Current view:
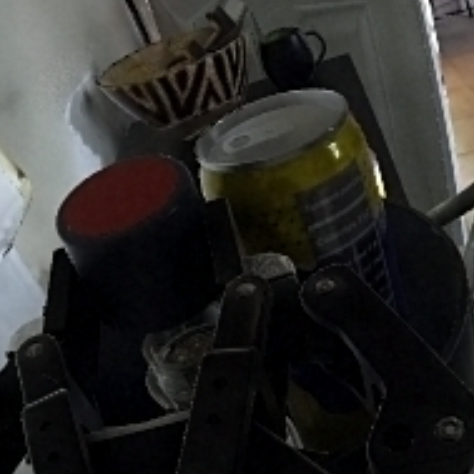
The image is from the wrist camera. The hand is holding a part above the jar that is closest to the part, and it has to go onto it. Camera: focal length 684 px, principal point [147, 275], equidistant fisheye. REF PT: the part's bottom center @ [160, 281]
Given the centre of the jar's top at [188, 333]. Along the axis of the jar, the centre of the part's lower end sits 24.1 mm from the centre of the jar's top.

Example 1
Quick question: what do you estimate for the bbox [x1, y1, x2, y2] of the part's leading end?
[94, 233, 229, 335]
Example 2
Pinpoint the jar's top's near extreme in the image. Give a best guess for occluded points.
[202, 361]
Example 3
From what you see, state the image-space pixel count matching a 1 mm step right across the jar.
3.1
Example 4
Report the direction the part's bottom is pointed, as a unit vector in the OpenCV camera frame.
[0.35, 0.71, 0.61]
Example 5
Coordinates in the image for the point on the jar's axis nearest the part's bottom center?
[160, 275]
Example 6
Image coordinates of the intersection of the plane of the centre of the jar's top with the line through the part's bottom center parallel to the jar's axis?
[188, 339]
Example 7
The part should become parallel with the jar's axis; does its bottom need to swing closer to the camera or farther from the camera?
Closer
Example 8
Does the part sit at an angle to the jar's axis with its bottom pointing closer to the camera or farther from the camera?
Farther
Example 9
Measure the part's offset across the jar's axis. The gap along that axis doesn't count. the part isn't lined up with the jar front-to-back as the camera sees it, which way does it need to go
back, away from the camera
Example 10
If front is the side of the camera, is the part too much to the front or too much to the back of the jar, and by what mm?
Too much to the front, 3 mm.
